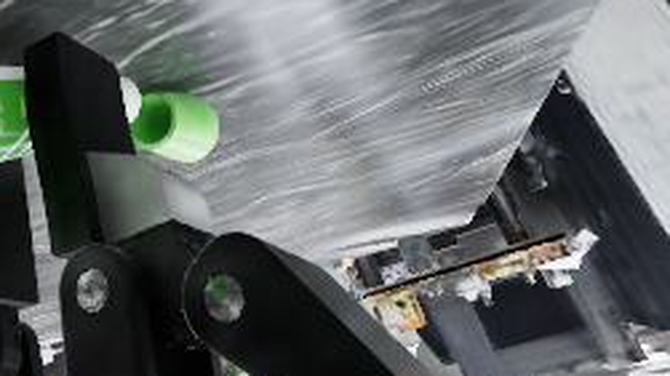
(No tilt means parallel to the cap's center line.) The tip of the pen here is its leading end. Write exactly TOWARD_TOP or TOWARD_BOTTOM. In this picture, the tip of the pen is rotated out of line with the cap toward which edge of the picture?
TOWARD_TOP
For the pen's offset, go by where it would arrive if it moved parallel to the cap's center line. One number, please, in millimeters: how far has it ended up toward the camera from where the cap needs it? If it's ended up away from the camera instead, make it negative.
-4.1 mm
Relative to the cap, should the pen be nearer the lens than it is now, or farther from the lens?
Nearer
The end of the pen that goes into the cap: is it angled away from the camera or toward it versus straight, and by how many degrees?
Away from the camera, 10°
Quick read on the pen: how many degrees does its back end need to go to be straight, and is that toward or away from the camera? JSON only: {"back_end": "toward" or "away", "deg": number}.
{"back_end": "away", "deg": 10}
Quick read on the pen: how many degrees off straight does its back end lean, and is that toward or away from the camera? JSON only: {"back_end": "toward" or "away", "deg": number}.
{"back_end": "toward", "deg": 10}
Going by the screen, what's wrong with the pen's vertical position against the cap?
It's high
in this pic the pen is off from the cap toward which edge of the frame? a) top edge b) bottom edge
a
